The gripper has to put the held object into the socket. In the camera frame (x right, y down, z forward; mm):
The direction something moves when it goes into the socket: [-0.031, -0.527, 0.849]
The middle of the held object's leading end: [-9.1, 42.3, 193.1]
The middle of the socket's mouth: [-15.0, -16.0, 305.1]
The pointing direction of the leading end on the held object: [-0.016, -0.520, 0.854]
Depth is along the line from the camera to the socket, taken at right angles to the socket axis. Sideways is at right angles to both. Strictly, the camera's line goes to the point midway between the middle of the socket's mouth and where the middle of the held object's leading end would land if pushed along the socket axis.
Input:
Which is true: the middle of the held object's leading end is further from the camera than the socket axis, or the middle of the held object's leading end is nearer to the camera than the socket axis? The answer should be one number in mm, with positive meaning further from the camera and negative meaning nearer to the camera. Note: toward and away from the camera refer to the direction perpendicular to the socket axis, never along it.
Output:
-10
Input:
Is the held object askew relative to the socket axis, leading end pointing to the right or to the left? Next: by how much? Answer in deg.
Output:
Right, 1°
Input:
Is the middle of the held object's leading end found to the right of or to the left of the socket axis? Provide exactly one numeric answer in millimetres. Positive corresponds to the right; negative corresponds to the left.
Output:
2
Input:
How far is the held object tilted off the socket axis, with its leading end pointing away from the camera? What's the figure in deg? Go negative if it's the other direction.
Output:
0
